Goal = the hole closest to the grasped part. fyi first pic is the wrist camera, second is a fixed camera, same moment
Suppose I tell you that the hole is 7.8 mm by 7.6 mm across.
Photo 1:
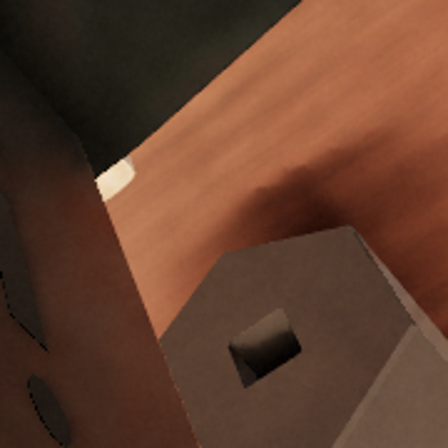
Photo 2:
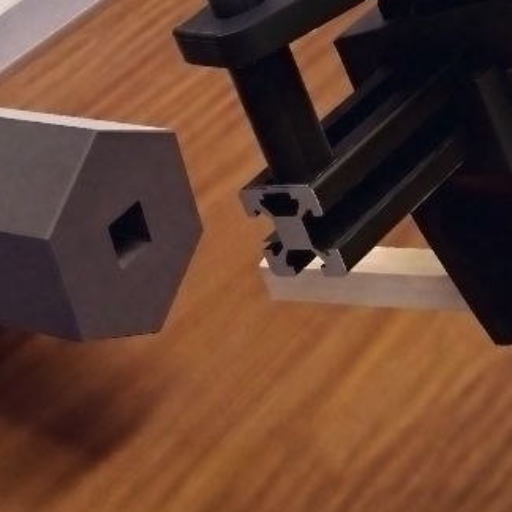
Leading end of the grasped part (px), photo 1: (111, 177)
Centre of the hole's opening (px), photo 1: (263, 346)
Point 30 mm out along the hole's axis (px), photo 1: (96, 151)
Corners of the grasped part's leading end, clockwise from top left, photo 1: (83, 177), (126, 146), (141, 178), (96, 210)
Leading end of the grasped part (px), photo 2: (273, 271)
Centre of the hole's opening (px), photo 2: (130, 234)
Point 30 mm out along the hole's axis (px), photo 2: (292, 262)
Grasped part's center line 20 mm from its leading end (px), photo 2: (384, 275)
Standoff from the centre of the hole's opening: 0.0247 m
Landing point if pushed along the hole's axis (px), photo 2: (141, 248)
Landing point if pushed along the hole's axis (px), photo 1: (245, 334)
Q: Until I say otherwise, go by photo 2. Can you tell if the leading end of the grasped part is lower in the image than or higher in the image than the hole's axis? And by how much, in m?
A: 0.0017 m lower
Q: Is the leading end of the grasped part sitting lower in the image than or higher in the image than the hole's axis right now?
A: Lower
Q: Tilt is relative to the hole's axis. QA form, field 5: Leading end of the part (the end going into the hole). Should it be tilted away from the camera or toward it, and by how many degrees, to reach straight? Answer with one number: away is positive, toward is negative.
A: -5°
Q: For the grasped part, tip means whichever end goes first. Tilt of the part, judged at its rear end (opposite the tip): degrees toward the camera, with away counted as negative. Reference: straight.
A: 5°
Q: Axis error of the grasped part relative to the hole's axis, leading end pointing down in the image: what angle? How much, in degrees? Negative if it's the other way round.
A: +6
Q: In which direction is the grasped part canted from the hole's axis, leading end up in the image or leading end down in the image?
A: Down
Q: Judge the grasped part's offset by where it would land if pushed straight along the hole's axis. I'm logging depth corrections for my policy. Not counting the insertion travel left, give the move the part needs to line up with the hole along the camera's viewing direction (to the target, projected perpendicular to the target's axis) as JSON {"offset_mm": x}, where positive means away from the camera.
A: {"offset_mm": -3.2}
